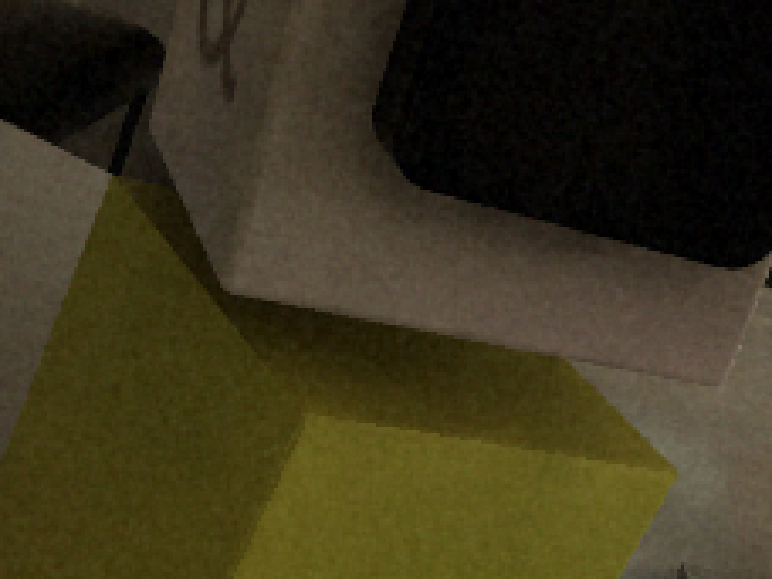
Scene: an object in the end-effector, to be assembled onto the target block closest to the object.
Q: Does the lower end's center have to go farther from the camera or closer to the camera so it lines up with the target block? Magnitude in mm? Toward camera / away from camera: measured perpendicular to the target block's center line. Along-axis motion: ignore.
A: closer, 0.2 mm

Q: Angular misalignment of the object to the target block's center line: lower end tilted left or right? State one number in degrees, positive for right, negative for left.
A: 9

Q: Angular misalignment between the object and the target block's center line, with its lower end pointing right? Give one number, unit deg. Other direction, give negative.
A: 9

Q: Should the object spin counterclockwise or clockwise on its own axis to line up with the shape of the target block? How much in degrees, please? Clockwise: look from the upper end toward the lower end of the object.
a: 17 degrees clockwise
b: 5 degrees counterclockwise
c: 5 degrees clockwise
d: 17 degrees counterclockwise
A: d

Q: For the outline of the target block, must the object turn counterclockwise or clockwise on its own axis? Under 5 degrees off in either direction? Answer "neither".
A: counterclockwise

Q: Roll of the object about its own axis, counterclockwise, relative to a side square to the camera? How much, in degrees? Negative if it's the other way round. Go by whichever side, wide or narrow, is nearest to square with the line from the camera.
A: 20

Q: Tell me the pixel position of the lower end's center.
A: (417, 254)

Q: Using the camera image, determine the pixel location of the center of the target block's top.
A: (395, 322)

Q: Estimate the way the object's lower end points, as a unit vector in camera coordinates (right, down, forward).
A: [-0.28, 0.87, 0.41]

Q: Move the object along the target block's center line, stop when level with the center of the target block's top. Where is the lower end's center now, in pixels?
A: (387, 317)
